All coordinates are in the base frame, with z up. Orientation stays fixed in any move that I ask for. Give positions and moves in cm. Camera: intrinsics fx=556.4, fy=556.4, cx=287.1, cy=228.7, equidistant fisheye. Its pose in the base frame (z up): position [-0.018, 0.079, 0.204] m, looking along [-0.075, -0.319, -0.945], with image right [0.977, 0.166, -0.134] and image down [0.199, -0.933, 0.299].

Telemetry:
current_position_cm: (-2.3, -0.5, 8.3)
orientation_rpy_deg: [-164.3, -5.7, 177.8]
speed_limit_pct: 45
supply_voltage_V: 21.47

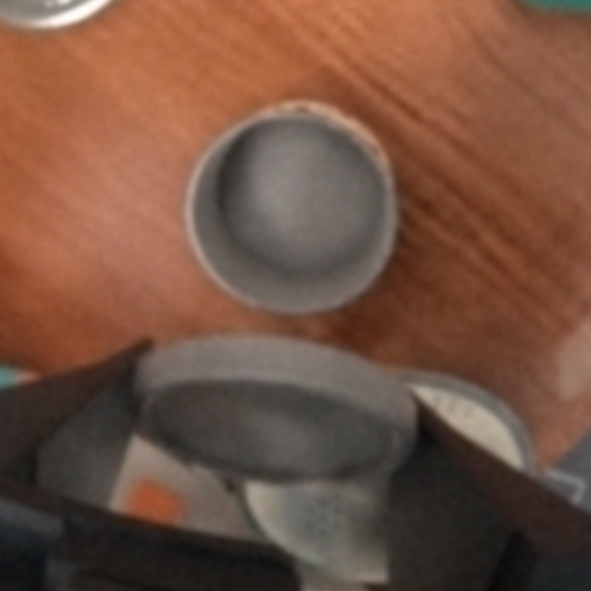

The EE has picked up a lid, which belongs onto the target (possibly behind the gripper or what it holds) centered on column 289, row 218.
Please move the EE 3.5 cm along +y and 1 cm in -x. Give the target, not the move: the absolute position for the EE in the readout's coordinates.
(-3.3, 3.0, 8.3)

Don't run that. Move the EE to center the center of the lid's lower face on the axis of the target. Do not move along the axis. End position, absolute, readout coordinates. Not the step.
(-3.1, 2.8, 8.3)
